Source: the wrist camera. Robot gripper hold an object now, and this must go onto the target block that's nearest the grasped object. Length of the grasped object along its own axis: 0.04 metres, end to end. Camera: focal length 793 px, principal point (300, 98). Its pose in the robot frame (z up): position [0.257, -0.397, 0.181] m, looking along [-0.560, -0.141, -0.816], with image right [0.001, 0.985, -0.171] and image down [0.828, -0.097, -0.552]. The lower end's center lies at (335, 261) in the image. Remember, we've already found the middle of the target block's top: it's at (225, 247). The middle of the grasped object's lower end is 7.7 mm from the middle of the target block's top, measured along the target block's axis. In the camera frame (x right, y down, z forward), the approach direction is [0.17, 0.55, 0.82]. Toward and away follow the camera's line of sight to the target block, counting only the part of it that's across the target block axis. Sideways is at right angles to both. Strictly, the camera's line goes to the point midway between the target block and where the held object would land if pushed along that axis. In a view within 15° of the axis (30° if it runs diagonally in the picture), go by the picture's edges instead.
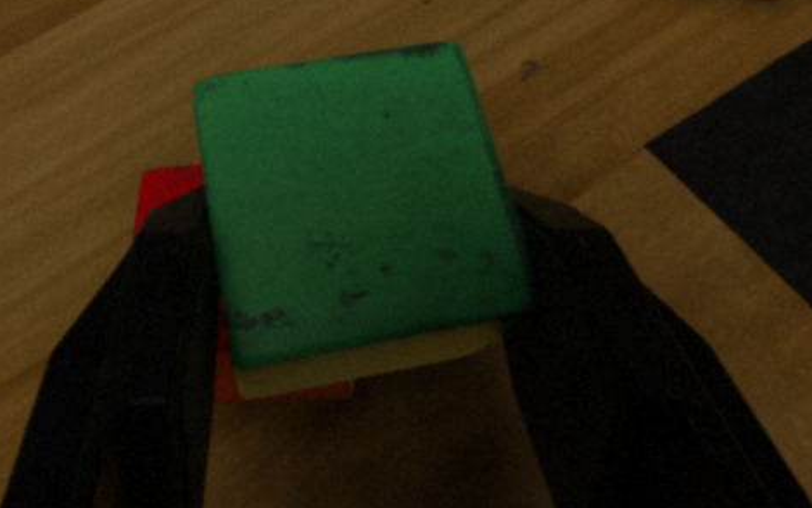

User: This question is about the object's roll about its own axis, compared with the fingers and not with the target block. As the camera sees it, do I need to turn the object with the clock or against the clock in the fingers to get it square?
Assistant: with
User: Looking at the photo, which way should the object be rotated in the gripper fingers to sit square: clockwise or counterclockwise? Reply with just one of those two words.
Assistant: clockwise
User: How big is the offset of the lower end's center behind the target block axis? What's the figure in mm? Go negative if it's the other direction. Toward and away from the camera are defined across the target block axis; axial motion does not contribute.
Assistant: -16.5
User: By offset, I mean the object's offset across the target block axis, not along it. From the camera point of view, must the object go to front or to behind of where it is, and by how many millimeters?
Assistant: To behind, 16.5 mm
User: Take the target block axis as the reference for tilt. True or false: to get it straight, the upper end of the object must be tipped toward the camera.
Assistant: False
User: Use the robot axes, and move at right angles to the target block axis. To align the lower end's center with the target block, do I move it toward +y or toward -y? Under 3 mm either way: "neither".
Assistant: -y
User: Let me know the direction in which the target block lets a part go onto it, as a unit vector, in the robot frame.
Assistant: [0.00, 0.00, -1.00]
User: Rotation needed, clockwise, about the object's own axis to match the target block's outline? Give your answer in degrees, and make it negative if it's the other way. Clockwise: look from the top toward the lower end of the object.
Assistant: +10
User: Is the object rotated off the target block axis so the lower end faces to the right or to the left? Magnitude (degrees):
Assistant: 7 degrees left
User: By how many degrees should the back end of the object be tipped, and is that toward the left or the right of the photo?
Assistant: 7°, toward the left.
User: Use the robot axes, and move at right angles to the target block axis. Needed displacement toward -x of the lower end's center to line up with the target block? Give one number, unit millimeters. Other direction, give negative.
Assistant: +7.7
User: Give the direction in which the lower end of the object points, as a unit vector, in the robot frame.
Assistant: [-0.14, -0.21, -0.97]
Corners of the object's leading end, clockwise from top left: (207, 176), (415, 141), (475, 355), (241, 402)
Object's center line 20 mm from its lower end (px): (345, 229)
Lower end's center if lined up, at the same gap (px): (215, 231)
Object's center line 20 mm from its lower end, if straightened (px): (318, 213)
